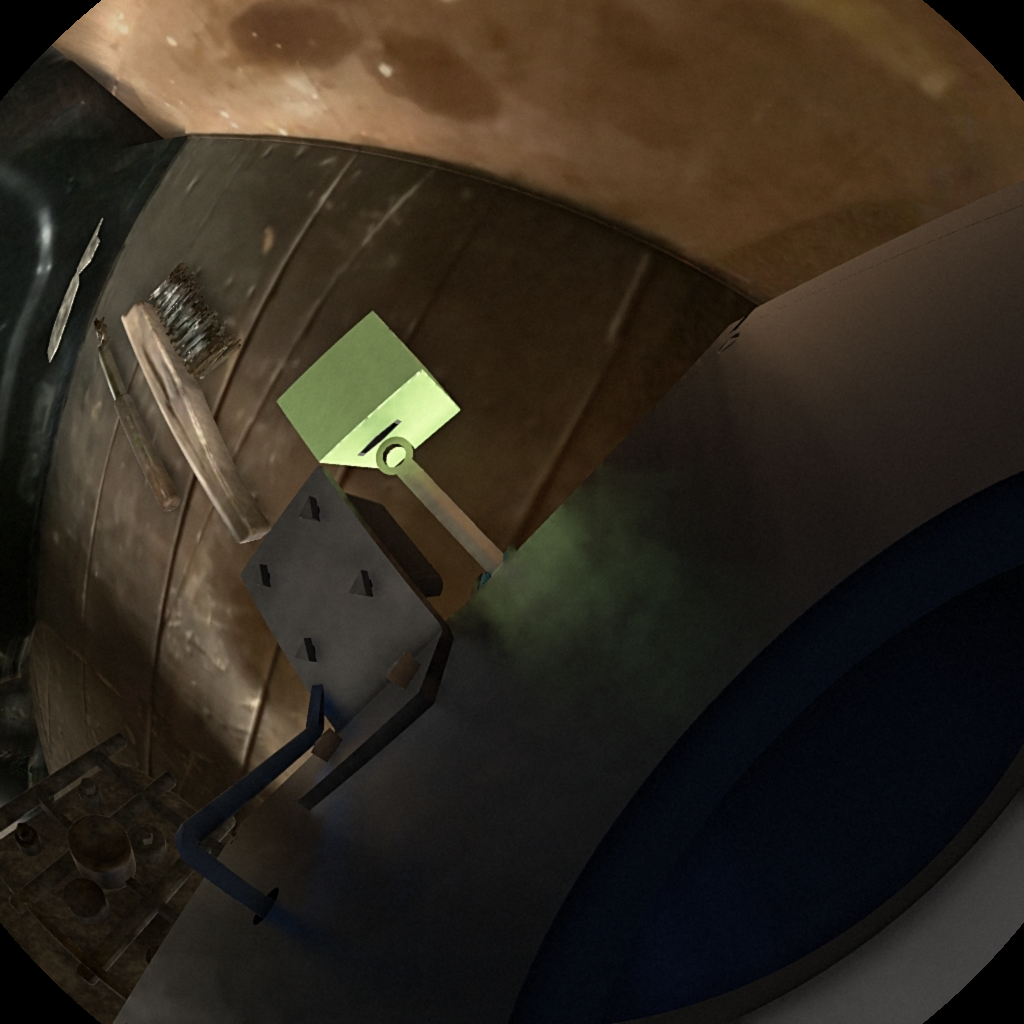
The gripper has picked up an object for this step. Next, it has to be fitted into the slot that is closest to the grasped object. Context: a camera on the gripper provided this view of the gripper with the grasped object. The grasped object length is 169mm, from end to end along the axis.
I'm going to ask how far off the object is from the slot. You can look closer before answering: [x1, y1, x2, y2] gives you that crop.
[340, 370, 530, 560]
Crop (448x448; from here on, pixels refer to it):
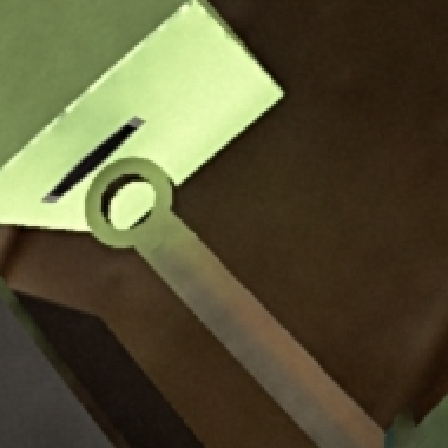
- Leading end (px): [104, 175]
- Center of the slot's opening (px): [93, 160]
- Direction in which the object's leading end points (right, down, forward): [-0.69, -0.69, 0.21]
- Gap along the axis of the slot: 3.5 mm
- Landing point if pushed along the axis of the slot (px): [92, 160]
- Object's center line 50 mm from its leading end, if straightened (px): [277, 391]

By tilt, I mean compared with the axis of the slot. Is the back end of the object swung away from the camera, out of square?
No

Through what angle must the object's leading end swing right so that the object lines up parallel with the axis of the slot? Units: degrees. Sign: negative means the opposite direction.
4

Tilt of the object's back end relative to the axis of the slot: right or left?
Right
